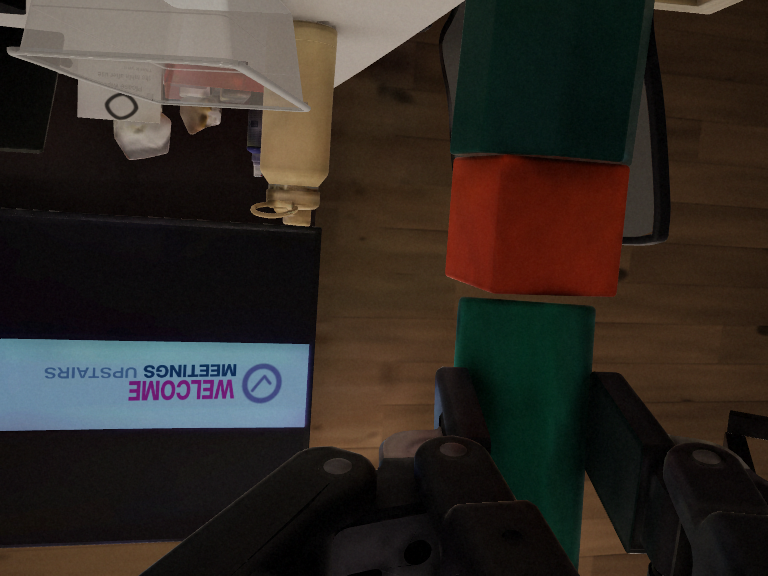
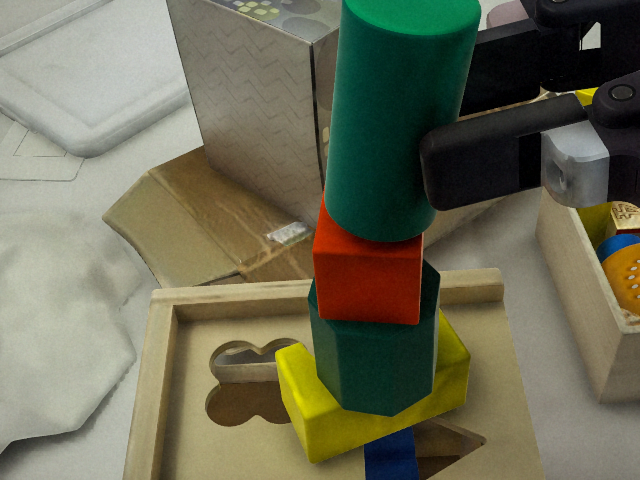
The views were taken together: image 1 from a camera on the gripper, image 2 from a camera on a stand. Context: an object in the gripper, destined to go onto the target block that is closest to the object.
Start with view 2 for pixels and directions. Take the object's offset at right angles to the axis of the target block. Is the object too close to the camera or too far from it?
Too far

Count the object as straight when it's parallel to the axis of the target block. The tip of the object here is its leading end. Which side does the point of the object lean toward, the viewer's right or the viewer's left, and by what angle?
The viewer's left, 7°

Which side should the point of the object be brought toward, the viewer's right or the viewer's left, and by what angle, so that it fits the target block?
The viewer's right, 7°

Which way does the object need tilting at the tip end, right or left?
Right

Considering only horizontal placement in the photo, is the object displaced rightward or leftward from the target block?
It's displaced rightward.
